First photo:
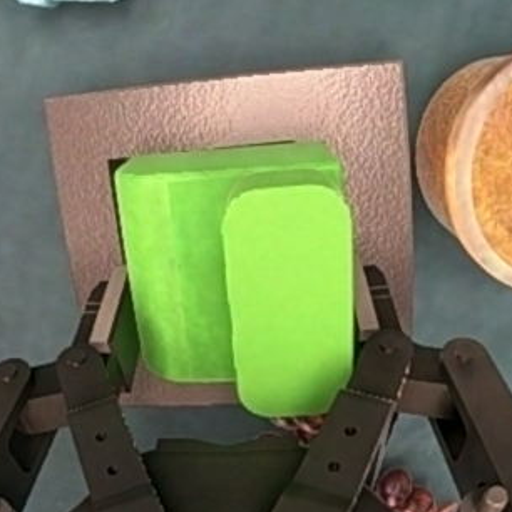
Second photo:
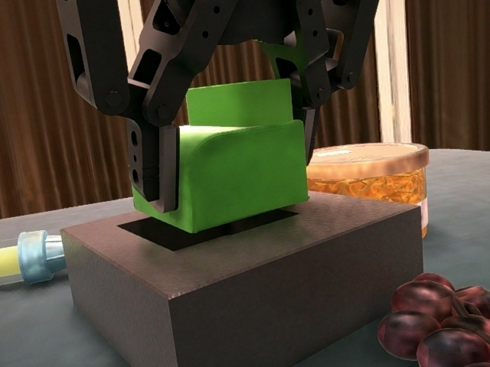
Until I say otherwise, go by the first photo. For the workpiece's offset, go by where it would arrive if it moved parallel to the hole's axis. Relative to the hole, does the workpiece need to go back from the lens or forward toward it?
Back from the lens, 4.5 mm.
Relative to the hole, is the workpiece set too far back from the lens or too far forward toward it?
Too far forward toward the lens, 4.5 mm.
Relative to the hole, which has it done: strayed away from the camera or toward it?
toward
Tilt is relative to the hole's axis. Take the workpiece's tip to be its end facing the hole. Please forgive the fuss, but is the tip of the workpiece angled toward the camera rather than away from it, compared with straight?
Yes
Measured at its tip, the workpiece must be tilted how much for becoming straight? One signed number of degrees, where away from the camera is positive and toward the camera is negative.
+1.7°
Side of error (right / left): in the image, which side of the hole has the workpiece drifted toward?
Right
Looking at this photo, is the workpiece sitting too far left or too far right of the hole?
It's sitting too far right.
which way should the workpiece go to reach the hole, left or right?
left
